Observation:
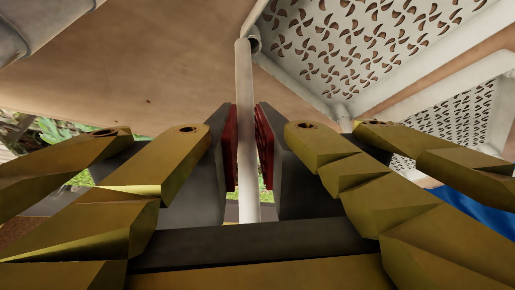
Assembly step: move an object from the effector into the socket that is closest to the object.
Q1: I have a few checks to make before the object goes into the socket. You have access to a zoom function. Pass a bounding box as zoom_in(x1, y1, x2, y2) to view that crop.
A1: zoom_in(200, 0, 300, 100)
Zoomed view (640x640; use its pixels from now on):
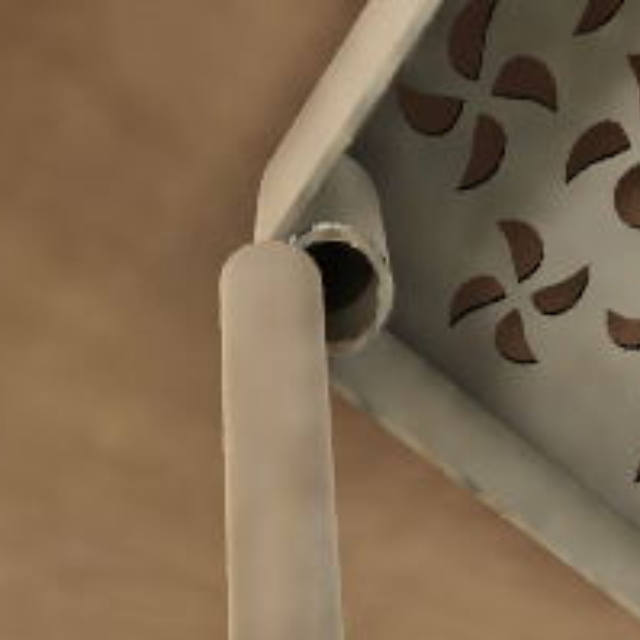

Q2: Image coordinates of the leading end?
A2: (271, 283)

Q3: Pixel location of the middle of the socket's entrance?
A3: (330, 294)

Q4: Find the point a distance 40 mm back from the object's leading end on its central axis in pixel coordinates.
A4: (283, 569)

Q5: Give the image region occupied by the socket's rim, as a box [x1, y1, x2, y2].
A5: [282, 241, 378, 344]

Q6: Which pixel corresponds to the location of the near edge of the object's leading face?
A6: (267, 237)

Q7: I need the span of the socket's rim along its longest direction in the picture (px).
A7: 103 px

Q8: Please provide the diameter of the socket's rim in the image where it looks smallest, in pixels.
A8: 96 px

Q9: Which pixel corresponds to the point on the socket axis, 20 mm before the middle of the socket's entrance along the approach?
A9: (337, 373)

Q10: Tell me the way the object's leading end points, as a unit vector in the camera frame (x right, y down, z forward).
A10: [-0.06, -0.96, 0.29]

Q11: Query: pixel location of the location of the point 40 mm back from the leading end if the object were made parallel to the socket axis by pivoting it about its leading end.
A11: (276, 468)

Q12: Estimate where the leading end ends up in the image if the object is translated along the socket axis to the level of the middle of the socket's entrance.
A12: (270, 255)

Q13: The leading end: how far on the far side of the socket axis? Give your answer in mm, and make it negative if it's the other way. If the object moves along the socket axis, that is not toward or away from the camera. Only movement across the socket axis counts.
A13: -4.9

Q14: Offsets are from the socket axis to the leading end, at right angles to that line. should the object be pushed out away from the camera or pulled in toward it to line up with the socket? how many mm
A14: pushed out away from the camera, 4.9 mm

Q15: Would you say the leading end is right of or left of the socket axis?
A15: Left

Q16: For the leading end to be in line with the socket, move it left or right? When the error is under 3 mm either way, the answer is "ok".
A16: Right

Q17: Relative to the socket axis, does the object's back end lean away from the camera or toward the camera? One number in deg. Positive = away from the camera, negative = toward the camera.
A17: 20

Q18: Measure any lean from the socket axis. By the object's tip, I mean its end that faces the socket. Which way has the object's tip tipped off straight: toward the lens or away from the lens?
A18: Toward the lens, by 20°.
